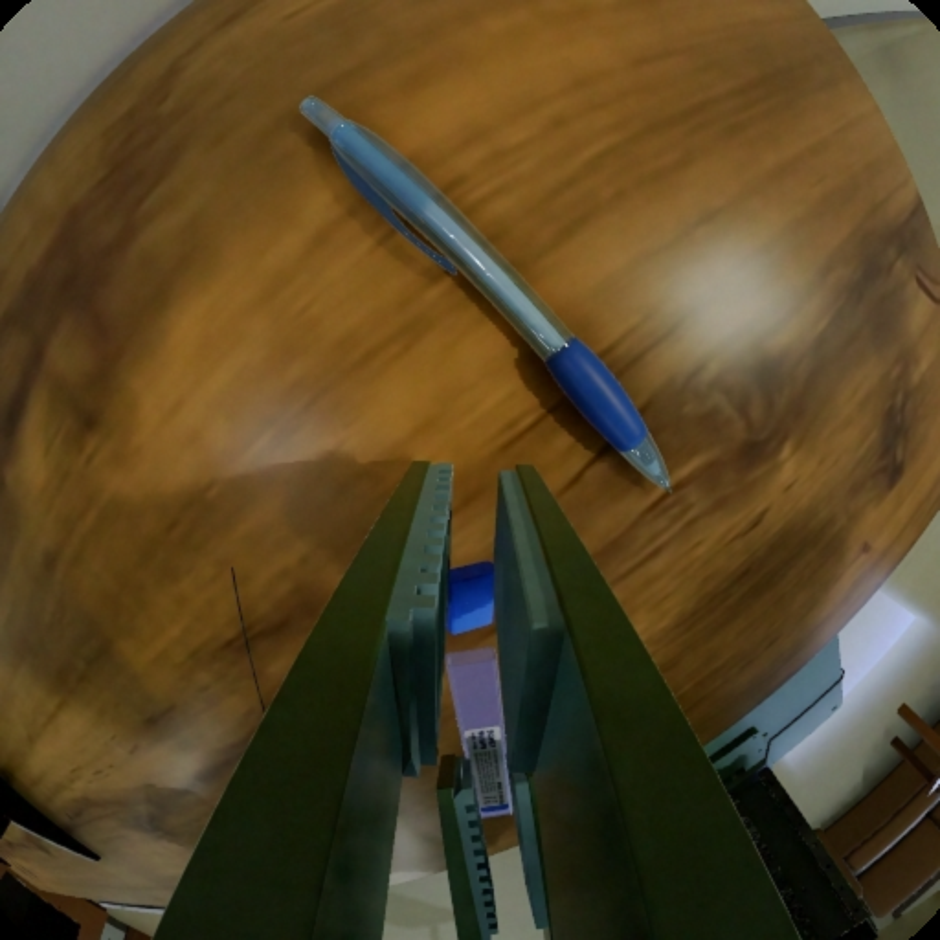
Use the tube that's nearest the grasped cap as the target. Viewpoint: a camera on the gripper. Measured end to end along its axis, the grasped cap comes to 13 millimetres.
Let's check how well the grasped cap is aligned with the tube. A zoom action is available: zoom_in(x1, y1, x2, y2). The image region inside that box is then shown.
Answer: zoom_in(390, 550, 580, 740)
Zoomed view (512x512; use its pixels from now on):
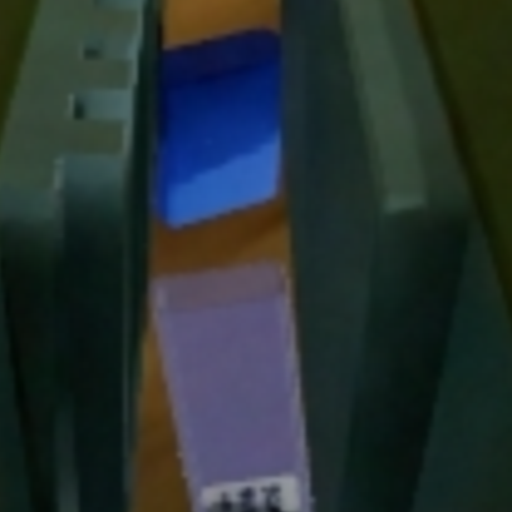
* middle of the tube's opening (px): (218, 287)
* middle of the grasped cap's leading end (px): (213, 201)
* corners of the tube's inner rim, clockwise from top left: (156, 280), (276, 263), (282, 294), (159, 312)
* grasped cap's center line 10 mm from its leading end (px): (217, 86)
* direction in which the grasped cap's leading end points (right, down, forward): [-0.03, 0.95, 0.30]
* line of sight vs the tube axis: 48°
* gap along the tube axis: 8.7 mm
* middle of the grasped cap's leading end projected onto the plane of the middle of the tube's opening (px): (226, 287)
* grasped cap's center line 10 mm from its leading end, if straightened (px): (196, 88)

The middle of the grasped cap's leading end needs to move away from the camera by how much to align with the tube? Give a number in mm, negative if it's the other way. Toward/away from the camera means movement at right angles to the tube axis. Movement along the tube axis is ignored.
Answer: 0.1

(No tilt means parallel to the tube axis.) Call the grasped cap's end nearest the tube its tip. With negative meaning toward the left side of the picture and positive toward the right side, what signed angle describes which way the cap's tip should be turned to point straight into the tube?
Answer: +8°

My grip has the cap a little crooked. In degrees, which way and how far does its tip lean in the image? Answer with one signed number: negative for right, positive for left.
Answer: 8°

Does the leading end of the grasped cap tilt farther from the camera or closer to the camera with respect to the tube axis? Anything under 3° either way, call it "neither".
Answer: neither

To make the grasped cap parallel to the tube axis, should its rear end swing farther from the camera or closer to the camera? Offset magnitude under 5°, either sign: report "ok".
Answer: ok

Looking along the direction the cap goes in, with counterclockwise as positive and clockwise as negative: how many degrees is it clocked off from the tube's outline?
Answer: 23°

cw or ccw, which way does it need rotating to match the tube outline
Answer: cw

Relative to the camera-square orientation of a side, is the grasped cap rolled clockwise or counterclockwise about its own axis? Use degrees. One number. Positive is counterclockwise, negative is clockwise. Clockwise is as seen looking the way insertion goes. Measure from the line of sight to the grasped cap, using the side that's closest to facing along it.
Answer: 29
